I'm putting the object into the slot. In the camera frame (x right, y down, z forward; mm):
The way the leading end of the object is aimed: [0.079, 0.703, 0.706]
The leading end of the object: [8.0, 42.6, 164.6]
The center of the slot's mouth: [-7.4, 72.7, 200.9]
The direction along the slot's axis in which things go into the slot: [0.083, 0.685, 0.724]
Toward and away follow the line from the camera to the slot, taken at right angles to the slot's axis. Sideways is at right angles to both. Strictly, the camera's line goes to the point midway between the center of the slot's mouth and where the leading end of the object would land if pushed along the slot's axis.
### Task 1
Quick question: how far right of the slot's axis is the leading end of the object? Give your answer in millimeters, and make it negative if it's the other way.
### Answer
18.5
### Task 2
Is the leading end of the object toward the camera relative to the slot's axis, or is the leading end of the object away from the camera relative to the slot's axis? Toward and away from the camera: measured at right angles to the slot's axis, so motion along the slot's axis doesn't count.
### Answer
Toward
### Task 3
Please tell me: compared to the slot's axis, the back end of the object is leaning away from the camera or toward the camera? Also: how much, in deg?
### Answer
1 deg away
